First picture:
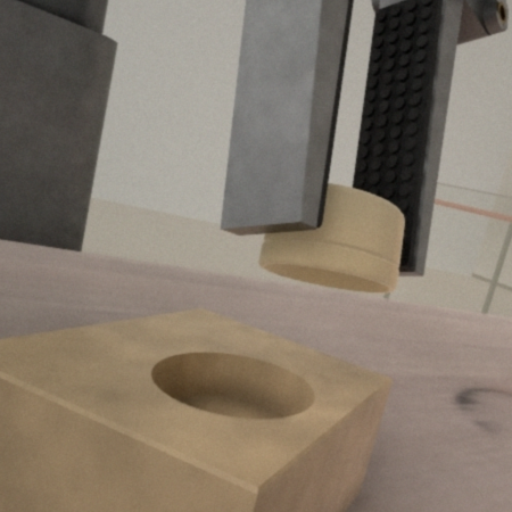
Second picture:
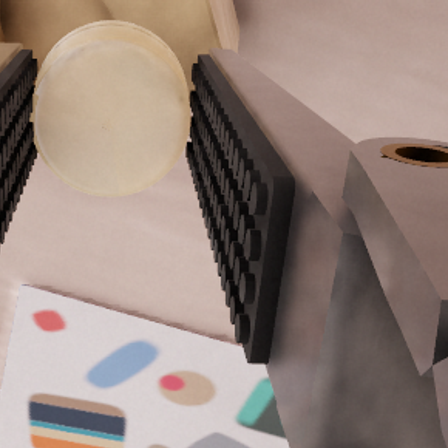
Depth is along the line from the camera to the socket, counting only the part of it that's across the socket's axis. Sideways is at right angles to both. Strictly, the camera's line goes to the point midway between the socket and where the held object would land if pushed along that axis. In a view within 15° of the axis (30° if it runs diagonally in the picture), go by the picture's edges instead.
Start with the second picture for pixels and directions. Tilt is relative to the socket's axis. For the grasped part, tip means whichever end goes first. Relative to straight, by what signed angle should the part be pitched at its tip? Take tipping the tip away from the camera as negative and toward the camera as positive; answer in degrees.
+17°

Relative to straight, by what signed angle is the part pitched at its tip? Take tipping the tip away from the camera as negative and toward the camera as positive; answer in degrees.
-17°

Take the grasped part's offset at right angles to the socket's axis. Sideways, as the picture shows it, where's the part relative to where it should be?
Too far right

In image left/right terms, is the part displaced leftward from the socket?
No

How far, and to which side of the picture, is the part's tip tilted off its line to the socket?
3° to the left

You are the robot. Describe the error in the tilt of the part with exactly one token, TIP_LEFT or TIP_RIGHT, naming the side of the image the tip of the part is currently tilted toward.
TIP_LEFT
